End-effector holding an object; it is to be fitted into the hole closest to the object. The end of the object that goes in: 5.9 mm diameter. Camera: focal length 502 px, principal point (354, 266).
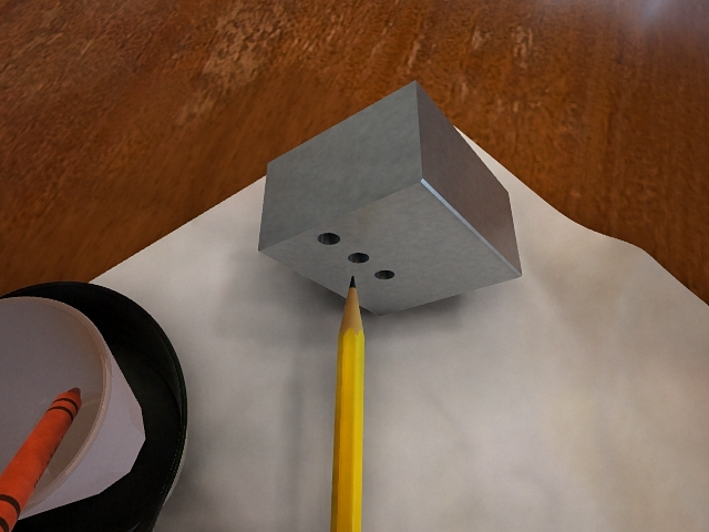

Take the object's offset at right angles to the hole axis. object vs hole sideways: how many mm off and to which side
2 mm, left
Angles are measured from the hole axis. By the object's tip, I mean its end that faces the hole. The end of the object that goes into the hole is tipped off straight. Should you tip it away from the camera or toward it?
away
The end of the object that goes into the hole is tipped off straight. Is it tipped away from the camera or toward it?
toward
